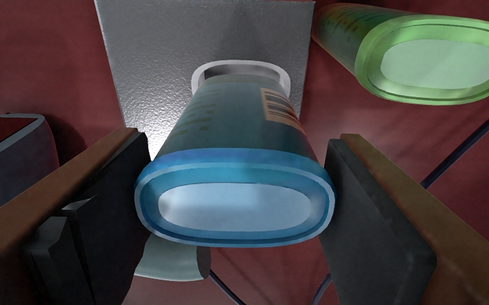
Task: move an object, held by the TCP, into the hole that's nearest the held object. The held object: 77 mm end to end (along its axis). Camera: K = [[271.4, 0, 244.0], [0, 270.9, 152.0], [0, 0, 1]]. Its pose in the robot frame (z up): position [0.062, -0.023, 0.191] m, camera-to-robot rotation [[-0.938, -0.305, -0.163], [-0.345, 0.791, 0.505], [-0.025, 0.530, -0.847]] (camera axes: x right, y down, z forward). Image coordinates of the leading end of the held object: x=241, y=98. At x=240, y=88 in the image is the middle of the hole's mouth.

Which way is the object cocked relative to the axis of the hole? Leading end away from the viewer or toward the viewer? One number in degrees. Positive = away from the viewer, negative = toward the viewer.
5
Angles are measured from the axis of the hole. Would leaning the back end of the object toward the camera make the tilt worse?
Yes
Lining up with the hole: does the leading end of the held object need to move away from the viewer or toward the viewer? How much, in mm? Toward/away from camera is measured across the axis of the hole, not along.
Toward, 1.7 mm
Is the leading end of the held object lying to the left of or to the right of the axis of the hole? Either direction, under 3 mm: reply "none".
none
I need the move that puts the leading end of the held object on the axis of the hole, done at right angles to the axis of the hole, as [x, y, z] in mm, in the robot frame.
[1.0, -1.5, 0.0]
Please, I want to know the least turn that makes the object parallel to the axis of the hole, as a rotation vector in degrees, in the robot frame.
[-5, 0, 0]
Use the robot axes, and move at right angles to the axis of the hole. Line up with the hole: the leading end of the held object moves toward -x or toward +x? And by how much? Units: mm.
+x, 1.0 mm
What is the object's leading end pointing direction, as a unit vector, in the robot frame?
[-0.01, 0.08, -1.00]
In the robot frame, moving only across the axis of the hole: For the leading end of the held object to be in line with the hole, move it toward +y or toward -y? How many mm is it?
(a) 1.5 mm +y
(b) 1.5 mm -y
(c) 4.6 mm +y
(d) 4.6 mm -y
b
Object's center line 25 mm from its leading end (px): x=239, y=117
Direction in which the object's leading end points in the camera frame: [0.00, -0.46, 0.89]
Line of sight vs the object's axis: 16 deg
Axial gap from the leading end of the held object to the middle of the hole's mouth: 8.3 mm
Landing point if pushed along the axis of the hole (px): x=241, y=91
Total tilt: 5 deg
